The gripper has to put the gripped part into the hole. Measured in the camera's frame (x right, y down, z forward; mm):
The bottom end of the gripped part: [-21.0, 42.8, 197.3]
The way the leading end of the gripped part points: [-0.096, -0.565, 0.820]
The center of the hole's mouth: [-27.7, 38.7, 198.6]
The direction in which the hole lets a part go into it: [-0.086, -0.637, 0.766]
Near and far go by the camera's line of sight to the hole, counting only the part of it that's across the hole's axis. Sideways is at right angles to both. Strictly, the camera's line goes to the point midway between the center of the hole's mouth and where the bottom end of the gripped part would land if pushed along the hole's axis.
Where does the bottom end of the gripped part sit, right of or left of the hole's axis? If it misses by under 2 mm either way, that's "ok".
Right
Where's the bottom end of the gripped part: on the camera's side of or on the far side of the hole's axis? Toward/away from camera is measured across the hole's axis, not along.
Far side
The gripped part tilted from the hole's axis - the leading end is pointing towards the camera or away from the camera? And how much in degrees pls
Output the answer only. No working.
5° away
